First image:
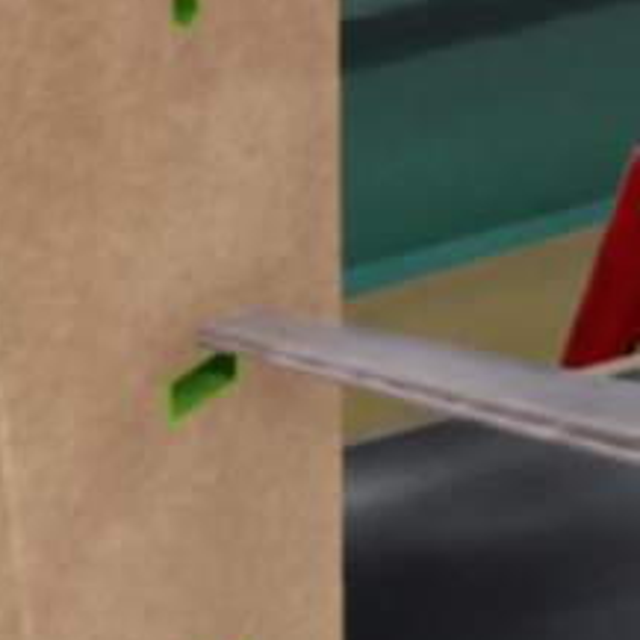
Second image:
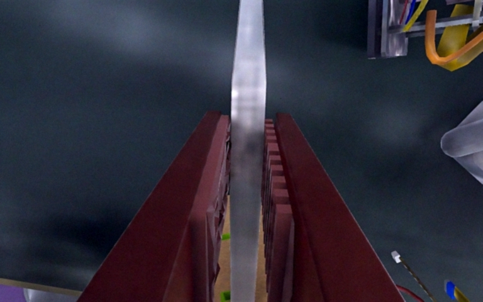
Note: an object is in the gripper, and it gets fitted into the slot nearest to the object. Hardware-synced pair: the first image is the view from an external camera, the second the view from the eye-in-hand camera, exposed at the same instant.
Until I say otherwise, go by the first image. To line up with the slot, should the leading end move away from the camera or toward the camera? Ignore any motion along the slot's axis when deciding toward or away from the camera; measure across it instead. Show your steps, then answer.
The first image: leading end at (230, 325), slot at (204, 381)
The second image: leading end at (242, 300), slot at (236, 294)
Let g be the gap along the axis, d the offset away from the first image's camera, and s the offset downward in the first image
s ≈ -5.2 mm
In the first image it looks 1.0 mm out along the axis: 0.86 g + 0.5 d + 0.01 s = 1.0
In the second image it looks 1.4 mm across the axis (right is positive): -0.83 d + 0.56 s = 1.4
Solving: g = 4.2 mm, d = -5.2 mm
Final answer: Away
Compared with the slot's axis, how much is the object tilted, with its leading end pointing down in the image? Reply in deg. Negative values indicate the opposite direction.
-4
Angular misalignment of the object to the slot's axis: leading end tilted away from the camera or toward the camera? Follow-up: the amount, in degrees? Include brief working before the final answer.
If it were straight, the object would be seen about 60° from end-on
It's seen about 50° from end-on
Its back end leans 60 - 50 = 10° toward the camera, so its leading end points away from the camera
Final answer: 10° away
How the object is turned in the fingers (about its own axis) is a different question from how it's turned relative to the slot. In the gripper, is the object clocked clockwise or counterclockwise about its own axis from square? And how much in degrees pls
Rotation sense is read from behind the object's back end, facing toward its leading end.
1° clockwise
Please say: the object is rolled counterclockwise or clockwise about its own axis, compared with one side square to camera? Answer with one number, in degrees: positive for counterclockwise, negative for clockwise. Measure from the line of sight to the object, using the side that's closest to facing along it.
20
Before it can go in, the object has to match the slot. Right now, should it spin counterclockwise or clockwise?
counterclockwise
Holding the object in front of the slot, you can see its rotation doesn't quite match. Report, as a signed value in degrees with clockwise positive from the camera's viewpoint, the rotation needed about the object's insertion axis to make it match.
-9 degrees
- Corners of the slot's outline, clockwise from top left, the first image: (170, 384), (234, 341), (236, 378), (172, 421)
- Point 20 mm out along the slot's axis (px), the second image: (227, 253)
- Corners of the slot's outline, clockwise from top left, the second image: (223, 292), (249, 287), (250, 295), (223, 300)
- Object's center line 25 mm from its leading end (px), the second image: (244, 245)
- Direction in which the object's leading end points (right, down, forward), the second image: [-0.03, 0.91, 0.41]
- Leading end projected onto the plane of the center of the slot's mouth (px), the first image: (186, 318)
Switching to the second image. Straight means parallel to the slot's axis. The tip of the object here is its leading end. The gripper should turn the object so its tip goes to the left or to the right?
So the tip goes to the right.
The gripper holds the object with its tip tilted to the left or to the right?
The tip is tilted to the left.
